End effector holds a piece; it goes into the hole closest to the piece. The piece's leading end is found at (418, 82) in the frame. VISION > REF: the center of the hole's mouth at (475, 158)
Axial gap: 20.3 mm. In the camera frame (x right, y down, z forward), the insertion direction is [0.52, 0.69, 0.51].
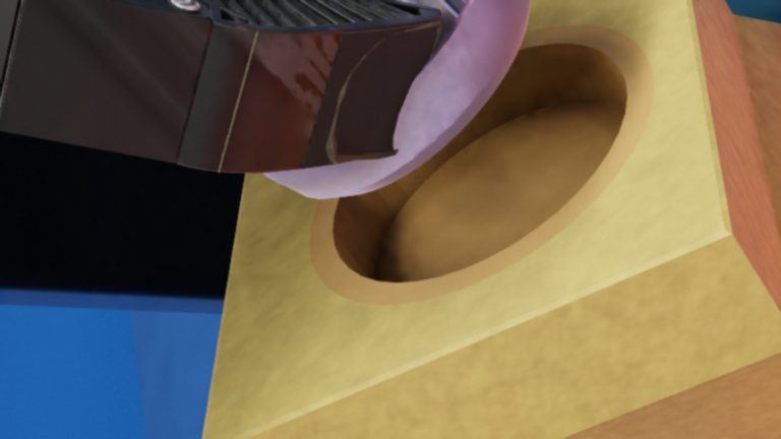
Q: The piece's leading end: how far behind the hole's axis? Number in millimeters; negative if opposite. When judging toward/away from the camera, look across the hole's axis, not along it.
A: 0.5

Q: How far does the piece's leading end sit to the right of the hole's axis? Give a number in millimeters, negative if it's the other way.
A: -0.6

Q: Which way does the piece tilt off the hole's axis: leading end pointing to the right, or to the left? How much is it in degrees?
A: 10.2 degrees right

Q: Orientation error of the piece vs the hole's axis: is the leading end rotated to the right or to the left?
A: Right

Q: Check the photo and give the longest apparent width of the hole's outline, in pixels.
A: 336

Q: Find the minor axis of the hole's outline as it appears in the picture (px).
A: 172

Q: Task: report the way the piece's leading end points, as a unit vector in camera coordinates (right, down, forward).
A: [0.66, 0.60, 0.46]

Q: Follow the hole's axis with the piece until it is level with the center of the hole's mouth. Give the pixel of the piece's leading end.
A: (472, 158)
